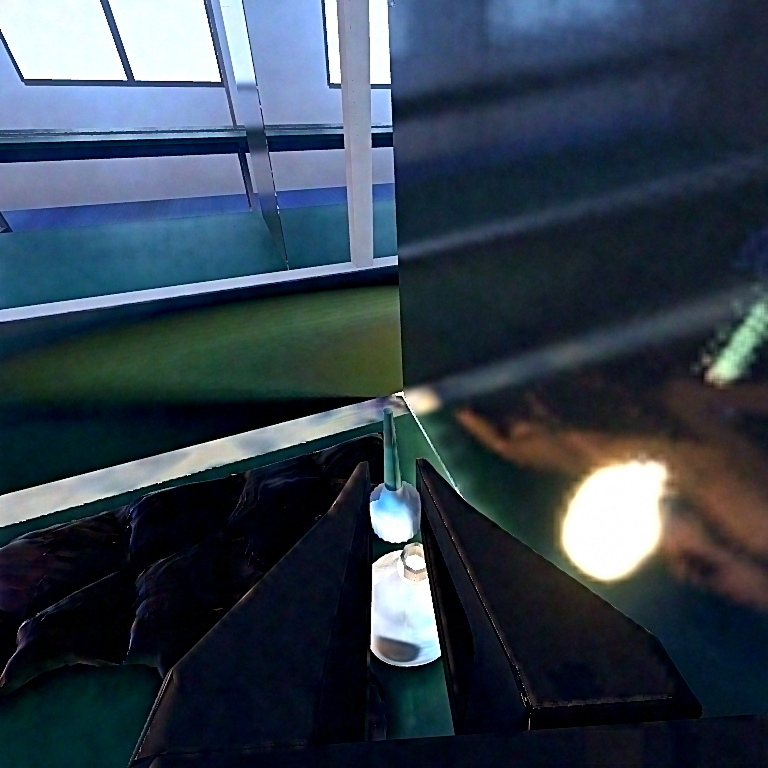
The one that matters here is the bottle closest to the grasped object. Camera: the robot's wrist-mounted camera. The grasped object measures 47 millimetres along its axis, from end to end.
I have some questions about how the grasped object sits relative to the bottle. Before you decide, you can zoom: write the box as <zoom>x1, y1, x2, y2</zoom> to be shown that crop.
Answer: <zoom>260, 390, 520, 650</zoom>
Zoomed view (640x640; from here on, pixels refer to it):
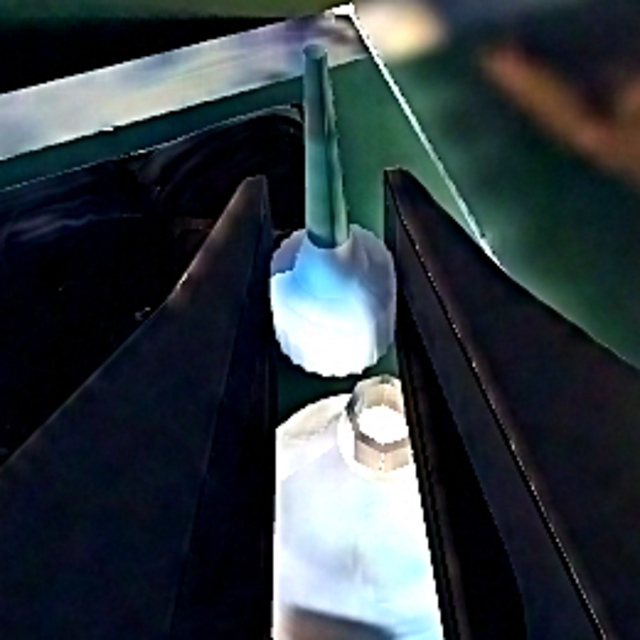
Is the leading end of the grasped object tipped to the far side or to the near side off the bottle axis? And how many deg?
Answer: 1° to the near side
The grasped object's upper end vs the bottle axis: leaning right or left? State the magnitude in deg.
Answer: 4° left
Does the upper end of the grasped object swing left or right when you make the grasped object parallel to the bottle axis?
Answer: Right
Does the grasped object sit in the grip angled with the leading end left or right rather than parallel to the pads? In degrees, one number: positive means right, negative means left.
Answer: 1
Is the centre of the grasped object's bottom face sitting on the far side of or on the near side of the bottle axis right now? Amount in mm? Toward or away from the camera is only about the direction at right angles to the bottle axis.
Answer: 4.7 mm to the near side
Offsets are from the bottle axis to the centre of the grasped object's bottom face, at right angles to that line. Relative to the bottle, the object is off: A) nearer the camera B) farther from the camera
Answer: A
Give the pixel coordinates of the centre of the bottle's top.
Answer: [384, 412]
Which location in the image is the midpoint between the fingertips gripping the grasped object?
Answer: [326, 208]
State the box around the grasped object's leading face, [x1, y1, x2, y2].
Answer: [272, 263, 398, 378]
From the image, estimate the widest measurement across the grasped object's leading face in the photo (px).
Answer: 126
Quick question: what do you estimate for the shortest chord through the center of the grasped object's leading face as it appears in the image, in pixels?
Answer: 115
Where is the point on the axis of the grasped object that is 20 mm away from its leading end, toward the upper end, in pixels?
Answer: [327, 221]
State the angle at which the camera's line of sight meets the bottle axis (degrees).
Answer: 25
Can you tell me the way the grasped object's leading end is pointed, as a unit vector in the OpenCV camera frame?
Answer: [0.06, 0.79, 0.61]
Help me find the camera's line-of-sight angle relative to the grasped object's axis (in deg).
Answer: 31
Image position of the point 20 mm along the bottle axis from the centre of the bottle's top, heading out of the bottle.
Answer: [393, 348]
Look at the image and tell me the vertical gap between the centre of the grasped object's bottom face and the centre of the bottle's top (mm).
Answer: 34.4
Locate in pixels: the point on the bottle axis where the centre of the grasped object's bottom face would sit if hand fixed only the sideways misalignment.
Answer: [400, 292]
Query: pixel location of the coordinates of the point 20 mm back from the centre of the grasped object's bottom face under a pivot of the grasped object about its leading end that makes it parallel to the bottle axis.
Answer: [339, 225]
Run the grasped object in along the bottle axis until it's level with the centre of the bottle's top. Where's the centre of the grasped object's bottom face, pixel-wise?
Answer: [329, 435]
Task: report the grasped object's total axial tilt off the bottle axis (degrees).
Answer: 4
